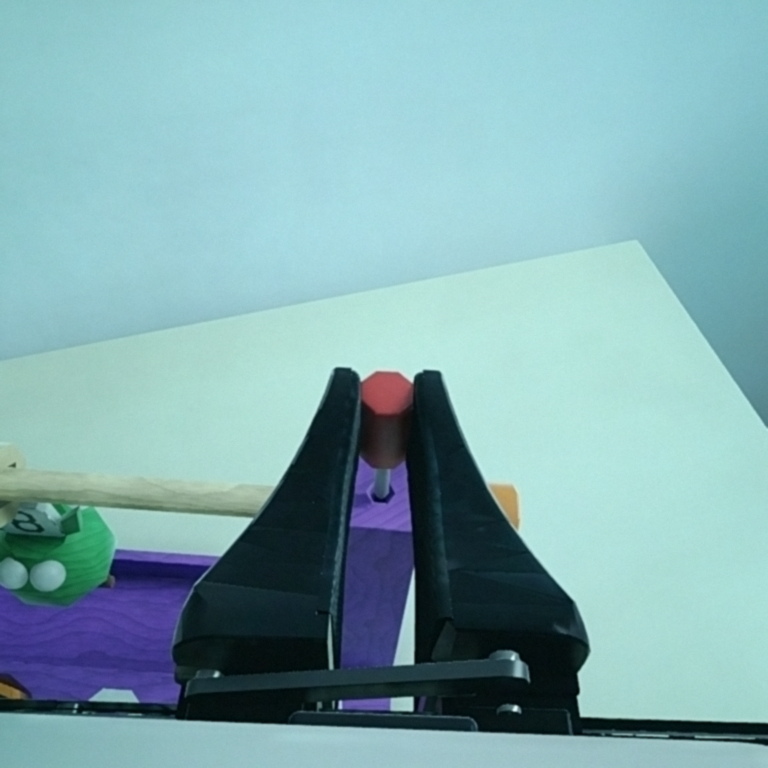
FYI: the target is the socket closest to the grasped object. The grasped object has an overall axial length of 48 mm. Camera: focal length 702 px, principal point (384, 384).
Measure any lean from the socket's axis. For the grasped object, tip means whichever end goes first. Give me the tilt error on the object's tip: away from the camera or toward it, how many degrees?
Toward the camera, 3.5°
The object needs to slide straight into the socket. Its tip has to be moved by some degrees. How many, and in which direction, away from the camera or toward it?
3.5 degrees, away from the camera.
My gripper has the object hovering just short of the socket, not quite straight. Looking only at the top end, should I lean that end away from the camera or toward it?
Toward the camera.
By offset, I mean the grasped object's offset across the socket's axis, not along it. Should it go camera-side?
No.
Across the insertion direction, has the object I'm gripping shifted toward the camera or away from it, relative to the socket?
It has shifted toward the camera.
